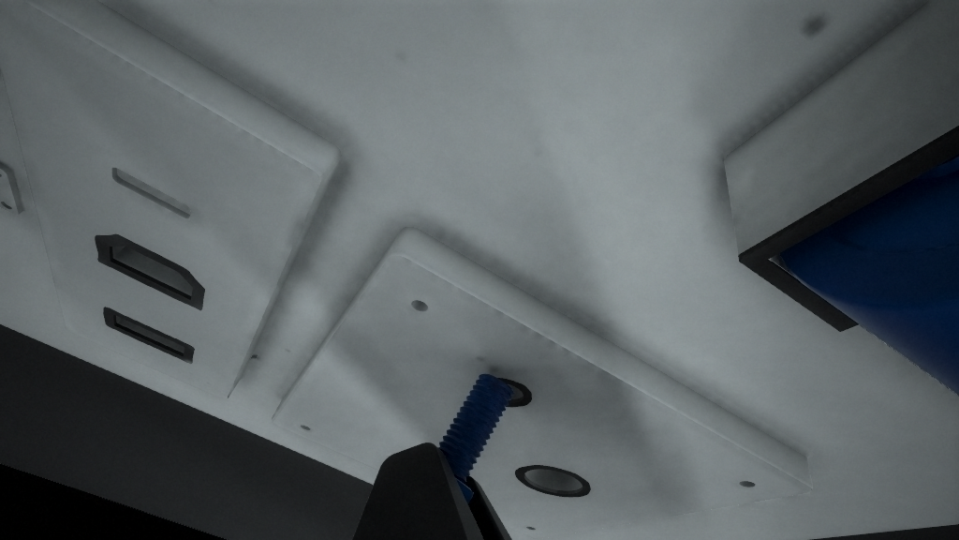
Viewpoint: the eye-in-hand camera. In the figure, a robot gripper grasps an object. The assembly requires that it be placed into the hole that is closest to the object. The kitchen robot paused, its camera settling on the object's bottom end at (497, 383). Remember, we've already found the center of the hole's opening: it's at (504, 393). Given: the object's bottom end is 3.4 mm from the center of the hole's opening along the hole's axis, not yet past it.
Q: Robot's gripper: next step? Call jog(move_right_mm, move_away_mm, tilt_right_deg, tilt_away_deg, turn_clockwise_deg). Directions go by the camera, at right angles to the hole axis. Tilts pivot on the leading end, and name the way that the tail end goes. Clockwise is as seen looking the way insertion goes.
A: jog(1.9, 9.7, 17, -13, 0)

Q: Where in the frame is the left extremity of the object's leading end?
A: (480, 373)

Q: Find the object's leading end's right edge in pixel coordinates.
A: (514, 394)

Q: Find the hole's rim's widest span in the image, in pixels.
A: 39 px

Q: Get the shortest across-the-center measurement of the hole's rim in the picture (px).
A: 19 px

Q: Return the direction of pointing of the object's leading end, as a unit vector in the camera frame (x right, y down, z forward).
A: [0.51, -0.75, 0.42]

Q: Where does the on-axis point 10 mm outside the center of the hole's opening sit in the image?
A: (495, 434)

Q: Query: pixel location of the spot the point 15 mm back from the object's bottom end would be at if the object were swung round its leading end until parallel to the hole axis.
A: (481, 452)

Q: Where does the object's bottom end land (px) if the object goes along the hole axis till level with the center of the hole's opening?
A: (500, 369)
